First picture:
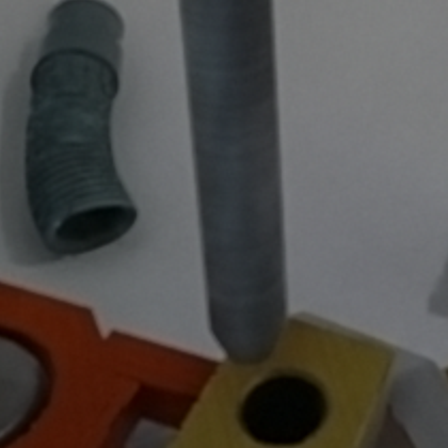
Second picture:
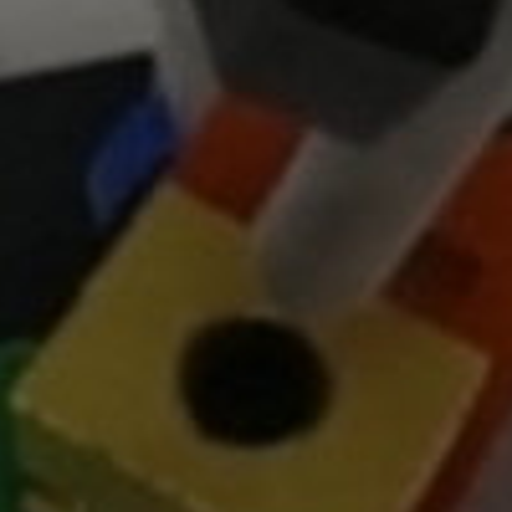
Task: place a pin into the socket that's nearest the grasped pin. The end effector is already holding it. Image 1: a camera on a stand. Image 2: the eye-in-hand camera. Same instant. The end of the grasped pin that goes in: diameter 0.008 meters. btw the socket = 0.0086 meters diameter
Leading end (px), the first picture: (251, 350)
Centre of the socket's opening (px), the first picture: (285, 407)
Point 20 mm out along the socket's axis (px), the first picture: (294, 280)
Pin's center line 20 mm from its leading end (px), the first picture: (239, 188)
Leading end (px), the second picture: (298, 284)
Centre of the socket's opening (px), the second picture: (253, 381)
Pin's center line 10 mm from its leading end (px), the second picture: (347, 210)
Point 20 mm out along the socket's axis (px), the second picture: (278, 258)
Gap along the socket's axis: 0.76 cm
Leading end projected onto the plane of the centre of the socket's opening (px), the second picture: (288, 329)
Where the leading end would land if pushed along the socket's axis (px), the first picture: (249, 395)
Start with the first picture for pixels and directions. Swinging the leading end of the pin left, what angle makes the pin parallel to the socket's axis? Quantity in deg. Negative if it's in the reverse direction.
+4.9
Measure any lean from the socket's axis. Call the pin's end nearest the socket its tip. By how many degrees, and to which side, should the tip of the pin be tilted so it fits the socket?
4.9° to the left
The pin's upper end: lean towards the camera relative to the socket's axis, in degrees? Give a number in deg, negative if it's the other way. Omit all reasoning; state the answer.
-10.5
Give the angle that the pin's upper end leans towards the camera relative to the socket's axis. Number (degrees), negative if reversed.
-10.5
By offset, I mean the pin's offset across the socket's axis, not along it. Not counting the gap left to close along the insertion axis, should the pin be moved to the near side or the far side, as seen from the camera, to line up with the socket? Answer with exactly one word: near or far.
near
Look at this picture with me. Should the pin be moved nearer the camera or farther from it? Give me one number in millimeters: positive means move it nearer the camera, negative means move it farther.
+1.7 mm
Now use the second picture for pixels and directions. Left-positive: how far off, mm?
-1.4 mm
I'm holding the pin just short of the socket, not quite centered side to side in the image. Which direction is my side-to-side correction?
Leftward.
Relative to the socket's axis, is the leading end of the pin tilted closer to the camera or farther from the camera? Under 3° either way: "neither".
Closer
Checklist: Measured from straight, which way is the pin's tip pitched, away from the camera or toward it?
The tip is pitched 5.6° toward the camera.
